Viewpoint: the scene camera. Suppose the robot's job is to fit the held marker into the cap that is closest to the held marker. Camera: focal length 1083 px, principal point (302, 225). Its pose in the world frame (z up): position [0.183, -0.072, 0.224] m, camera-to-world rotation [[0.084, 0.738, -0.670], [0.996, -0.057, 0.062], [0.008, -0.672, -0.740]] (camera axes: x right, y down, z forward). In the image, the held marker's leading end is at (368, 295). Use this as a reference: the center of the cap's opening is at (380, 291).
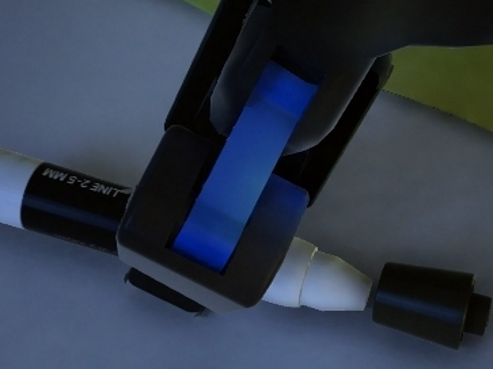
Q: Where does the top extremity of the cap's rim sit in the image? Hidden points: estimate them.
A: (386, 263)
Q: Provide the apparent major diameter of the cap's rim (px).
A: 58 px
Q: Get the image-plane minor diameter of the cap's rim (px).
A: 7 px
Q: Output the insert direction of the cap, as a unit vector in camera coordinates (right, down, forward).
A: [0.96, 0.21, -0.20]
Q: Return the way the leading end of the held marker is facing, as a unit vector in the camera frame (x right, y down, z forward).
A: [0.95, 0.28, -0.14]
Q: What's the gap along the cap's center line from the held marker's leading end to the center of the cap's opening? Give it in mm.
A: 3.1 mm
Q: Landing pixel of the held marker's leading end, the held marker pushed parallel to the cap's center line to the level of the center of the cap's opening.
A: (379, 297)
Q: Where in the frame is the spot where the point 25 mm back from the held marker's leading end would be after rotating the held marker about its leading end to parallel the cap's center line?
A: (274, 273)
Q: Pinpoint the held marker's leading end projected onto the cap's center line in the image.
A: (368, 289)
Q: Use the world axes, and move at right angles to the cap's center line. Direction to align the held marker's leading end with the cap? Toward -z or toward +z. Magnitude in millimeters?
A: +z, 2.4 mm
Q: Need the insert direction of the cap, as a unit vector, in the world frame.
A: [0.37, 0.93, 0.01]
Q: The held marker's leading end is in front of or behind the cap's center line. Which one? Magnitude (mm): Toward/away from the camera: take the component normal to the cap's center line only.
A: Unclear from this view: somewhere between 2.0 mm in front and 11.0 mm behind. A closer look or another angle would help.
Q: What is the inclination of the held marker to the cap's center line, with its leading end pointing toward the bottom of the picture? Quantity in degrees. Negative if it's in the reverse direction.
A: 3
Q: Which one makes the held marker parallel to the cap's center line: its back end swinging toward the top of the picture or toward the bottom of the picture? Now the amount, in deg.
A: down, 3°
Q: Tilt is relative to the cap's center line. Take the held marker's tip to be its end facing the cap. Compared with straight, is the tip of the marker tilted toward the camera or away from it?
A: The tip is tilted 3° away from the camera.
